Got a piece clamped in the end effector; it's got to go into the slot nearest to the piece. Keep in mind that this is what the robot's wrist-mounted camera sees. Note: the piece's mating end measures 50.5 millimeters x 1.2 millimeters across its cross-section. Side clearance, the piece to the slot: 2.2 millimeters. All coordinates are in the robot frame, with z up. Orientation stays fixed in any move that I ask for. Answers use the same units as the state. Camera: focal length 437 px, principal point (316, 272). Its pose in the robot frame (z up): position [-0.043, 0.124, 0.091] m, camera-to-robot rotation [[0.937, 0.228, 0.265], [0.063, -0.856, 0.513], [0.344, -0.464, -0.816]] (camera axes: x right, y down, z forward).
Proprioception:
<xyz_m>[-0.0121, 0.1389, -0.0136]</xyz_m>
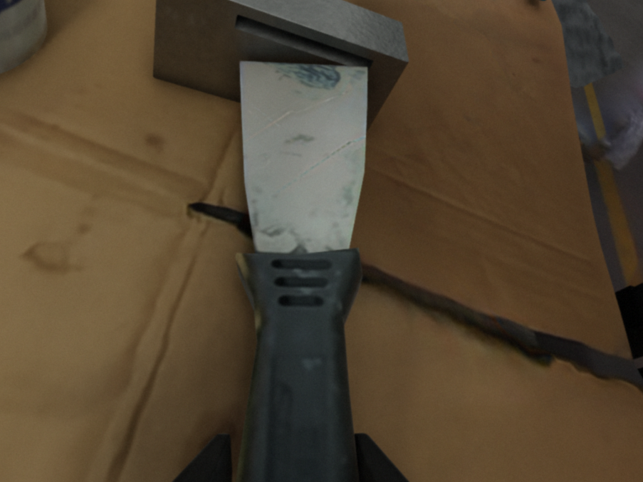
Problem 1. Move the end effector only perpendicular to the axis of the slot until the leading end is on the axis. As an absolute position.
[-0.0132, 0.1388, -0.0072]

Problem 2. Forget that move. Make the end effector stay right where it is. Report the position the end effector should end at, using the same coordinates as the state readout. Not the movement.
[-0.0121, 0.1389, -0.0136]
